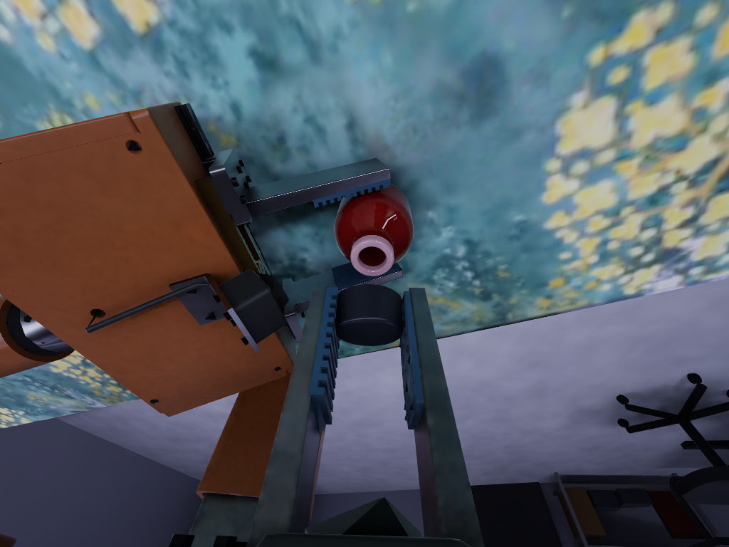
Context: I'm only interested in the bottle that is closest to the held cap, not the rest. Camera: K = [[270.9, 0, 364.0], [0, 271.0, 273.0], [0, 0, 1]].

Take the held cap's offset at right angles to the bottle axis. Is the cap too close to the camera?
Yes.
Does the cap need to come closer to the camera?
No.
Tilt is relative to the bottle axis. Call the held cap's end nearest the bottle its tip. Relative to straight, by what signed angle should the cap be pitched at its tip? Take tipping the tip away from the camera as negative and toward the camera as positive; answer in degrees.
-16.6°
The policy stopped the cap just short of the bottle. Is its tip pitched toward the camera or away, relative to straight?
Its tip is pitched toward the camera.
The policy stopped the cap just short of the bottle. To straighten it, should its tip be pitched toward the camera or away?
Its tip should be pitched away from the camera.
